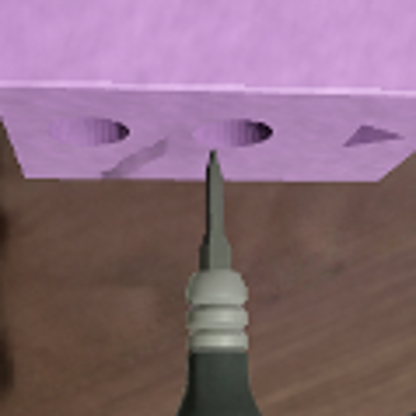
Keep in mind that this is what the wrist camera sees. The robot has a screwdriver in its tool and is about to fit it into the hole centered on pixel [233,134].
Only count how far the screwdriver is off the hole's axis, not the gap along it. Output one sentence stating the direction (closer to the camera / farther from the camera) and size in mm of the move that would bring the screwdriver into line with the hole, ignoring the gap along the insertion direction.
Move it 7.1 mm farther from the camera.

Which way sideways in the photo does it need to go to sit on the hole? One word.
right

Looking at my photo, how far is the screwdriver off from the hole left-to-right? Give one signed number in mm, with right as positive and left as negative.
-2.6 mm

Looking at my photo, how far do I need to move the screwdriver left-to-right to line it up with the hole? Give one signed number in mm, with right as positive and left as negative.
+2.6 mm
